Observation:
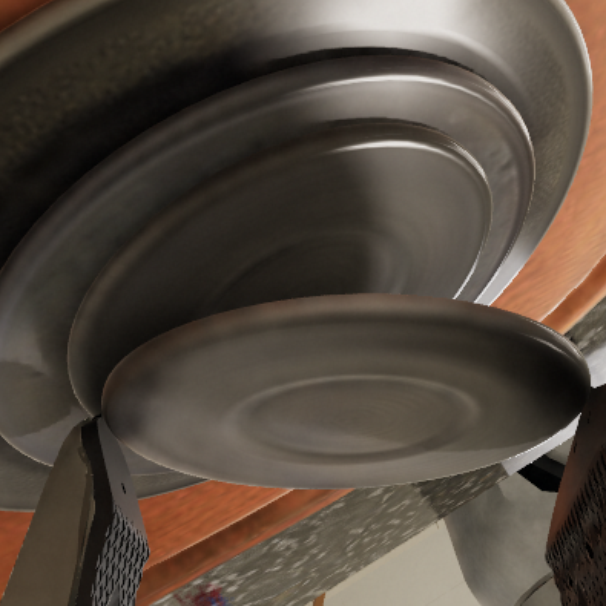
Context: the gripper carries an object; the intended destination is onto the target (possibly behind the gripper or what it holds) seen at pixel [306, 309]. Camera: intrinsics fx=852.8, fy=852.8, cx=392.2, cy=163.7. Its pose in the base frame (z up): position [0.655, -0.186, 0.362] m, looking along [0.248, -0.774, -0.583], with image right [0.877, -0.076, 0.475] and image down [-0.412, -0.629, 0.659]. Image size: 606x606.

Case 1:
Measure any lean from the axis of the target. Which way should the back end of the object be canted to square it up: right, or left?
It should be canted right.

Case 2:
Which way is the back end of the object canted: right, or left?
It's canted left.

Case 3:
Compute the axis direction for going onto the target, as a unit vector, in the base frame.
[0.00, 0.00, -1.00]

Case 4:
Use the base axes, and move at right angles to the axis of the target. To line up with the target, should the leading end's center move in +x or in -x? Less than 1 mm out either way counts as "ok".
ok

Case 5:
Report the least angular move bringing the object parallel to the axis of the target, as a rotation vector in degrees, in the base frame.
[-3, 25, 0]

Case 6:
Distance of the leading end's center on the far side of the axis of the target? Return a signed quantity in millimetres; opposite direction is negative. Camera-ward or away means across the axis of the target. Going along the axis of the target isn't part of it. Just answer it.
4.1

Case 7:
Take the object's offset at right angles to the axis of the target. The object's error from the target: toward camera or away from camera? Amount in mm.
Away from camera, 4.1 mm.

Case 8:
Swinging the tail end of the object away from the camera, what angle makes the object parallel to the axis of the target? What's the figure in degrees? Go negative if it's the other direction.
-1

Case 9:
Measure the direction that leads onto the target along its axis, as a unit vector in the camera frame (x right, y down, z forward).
[-0.47, -0.66, 0.58]

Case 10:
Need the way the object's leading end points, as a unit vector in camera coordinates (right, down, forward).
[-0.06, -0.80, 0.59]

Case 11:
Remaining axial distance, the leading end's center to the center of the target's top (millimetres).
16.4 mm

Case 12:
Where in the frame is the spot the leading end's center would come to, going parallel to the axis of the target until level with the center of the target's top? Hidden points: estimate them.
[307, 323]

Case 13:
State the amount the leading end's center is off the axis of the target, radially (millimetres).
4.2 mm
